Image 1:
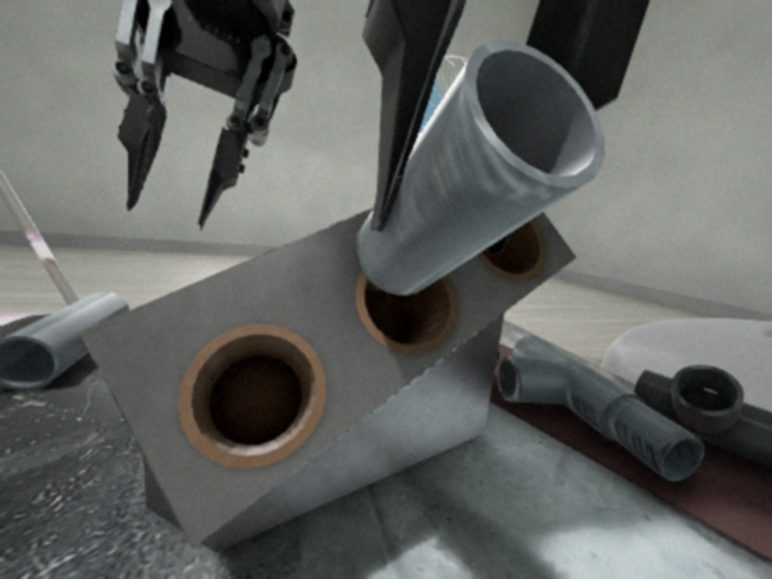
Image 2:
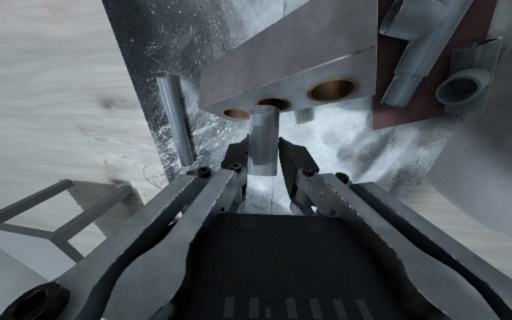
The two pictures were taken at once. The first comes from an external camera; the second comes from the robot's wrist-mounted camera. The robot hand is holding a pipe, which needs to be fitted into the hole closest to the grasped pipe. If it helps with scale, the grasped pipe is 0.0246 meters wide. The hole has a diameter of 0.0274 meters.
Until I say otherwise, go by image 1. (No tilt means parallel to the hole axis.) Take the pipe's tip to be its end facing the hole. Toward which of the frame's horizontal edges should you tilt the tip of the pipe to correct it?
Toward the bottom edge
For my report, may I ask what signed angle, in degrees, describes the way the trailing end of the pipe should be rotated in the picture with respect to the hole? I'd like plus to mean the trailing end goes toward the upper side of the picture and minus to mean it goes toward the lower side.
+3°
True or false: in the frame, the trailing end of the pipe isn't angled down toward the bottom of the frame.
False
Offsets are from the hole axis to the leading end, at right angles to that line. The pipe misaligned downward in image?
No
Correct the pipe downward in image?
Yes
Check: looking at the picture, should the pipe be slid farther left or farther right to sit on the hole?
Farther right
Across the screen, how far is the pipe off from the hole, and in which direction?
6.7 mm to the left
